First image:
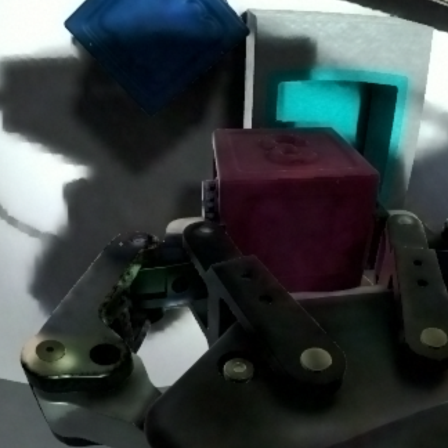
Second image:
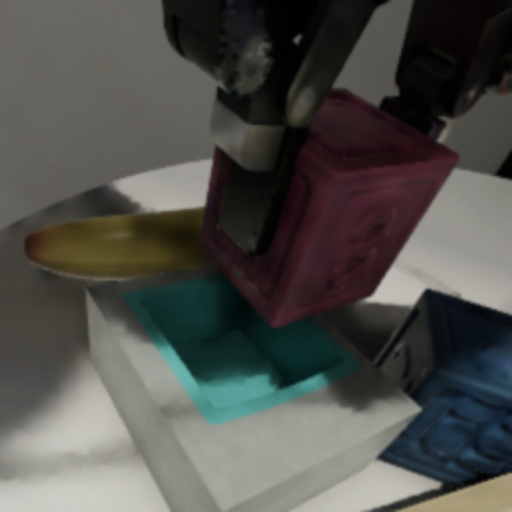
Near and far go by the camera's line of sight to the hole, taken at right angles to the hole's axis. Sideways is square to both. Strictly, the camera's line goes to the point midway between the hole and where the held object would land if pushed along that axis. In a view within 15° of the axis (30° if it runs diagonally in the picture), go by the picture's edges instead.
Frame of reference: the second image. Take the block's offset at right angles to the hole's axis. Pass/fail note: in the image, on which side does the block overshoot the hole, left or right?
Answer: Right
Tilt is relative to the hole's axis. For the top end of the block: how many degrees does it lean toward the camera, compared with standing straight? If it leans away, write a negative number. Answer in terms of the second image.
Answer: +4°
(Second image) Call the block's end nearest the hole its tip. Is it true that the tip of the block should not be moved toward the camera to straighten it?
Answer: No
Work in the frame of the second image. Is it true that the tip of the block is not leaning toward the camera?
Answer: Yes
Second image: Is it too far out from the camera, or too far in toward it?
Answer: Too far out from the camera, 32.8 mm.
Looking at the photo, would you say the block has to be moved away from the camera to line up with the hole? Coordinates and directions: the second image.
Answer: No
